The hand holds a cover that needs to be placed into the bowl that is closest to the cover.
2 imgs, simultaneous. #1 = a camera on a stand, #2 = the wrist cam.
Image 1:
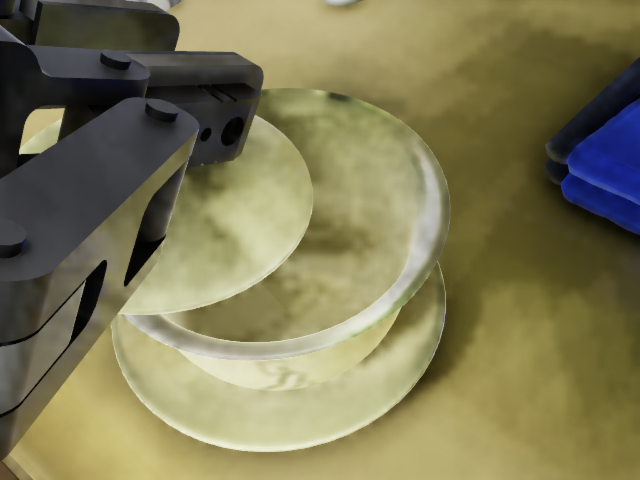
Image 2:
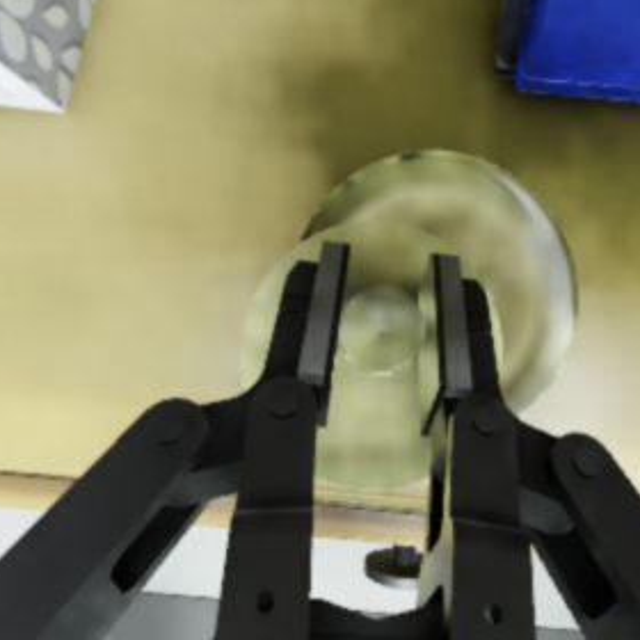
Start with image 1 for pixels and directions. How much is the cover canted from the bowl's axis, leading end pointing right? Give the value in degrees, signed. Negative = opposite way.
-8
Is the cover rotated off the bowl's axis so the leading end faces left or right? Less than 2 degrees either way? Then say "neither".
Left
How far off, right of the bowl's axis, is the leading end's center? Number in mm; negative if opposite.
-25
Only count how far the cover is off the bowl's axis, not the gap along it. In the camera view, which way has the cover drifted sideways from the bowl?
To the left
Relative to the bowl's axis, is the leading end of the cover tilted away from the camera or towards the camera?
Towards
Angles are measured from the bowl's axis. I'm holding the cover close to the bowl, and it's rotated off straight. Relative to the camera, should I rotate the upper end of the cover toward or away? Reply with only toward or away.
toward
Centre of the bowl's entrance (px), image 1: [265, 202]
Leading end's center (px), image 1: [157, 192]
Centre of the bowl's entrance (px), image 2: [433, 286]
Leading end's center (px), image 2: [374, 344]
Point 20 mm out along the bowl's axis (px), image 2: [440, 279]
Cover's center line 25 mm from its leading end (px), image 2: [381, 331]
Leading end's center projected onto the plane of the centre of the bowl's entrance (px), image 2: [374, 344]
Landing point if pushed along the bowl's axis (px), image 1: [165, 217]
